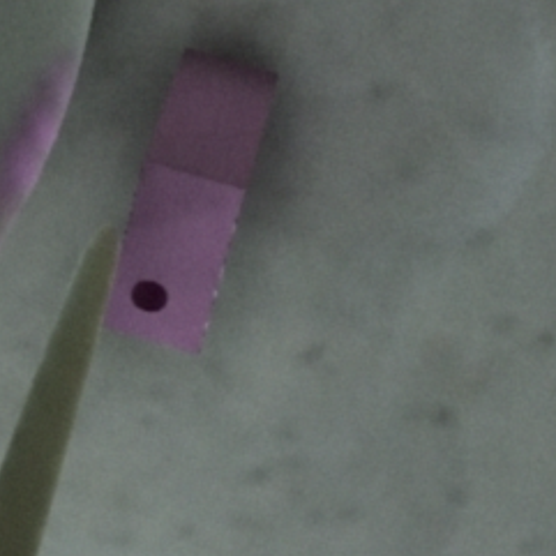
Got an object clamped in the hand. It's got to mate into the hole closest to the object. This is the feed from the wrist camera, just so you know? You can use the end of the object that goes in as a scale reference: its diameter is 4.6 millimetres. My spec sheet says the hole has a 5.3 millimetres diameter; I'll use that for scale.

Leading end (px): (108, 231)
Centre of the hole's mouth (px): (149, 296)
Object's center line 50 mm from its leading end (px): (68, 354)
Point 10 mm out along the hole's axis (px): (135, 336)
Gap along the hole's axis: 1.9 mm
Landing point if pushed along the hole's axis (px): (111, 224)
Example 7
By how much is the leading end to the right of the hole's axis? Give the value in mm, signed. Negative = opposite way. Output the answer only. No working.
-8.4
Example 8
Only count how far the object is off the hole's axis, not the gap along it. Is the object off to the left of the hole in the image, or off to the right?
It's off to the left.
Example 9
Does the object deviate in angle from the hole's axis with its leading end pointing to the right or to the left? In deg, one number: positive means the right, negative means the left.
-1.2
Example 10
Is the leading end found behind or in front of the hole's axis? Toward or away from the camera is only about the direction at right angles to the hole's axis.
In front
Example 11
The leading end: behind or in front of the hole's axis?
In front
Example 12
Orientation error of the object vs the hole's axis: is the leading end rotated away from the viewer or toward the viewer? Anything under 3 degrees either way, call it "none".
Away
